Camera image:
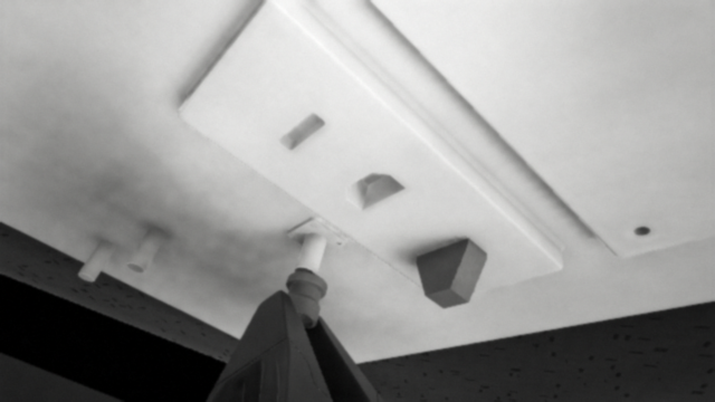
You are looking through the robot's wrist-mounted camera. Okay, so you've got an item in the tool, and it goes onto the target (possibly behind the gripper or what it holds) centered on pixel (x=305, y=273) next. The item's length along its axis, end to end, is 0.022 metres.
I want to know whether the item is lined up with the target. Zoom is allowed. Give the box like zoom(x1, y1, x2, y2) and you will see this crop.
zoom(230, 230, 350, 350)
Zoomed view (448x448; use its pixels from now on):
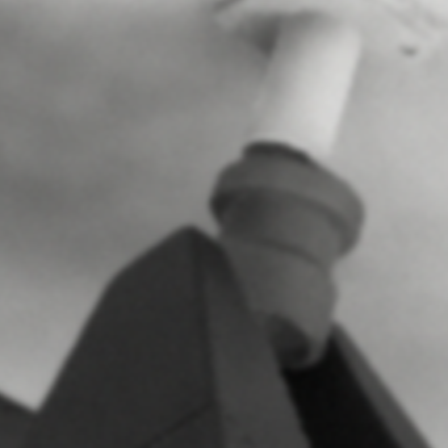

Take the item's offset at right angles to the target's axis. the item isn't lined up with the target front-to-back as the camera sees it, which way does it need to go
forward, toward the camera

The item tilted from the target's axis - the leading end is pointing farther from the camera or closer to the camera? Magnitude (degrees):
Farther, 1 degree
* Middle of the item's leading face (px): (292,194)
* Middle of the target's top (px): (281,162)
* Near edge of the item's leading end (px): (303,159)
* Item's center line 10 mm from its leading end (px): (264,288)
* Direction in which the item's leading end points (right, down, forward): [0.18, -0.75, 0.63]
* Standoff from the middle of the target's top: 2 mm
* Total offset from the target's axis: 3 mm
